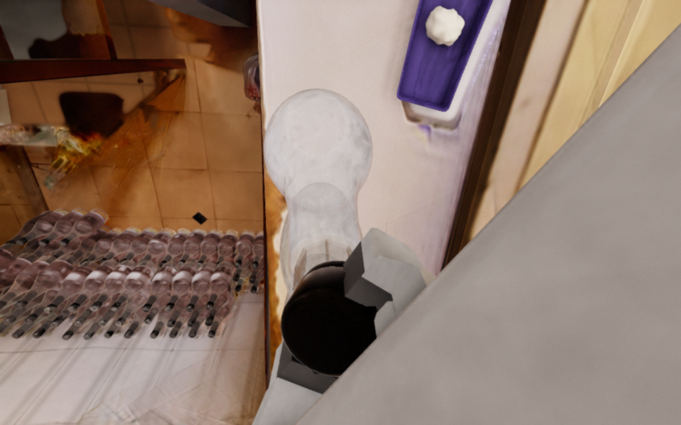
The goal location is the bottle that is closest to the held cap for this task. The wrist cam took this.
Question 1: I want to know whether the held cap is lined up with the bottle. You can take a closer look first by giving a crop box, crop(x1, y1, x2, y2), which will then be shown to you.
crop(210, 190, 390, 370)
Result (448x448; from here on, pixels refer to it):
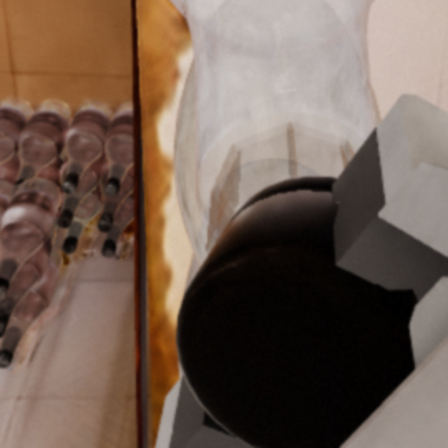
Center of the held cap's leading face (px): (327, 276)
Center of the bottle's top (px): (294, 247)
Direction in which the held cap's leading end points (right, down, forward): [0.21, -0.29, 0.93]
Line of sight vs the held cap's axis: 35.6°
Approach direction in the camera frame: [-0.08, -0.46, 0.89]
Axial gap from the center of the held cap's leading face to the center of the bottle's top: 6.5 mm
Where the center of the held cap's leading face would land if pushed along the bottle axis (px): (324, 243)
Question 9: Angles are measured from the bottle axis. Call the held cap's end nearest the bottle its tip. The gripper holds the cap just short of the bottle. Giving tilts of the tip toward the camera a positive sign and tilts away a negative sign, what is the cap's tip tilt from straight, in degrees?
-10.9°
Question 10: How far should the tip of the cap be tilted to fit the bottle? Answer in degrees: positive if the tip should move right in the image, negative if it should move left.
-15.9°
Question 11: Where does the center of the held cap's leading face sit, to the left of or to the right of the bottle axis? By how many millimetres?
Right, 4.2 mm
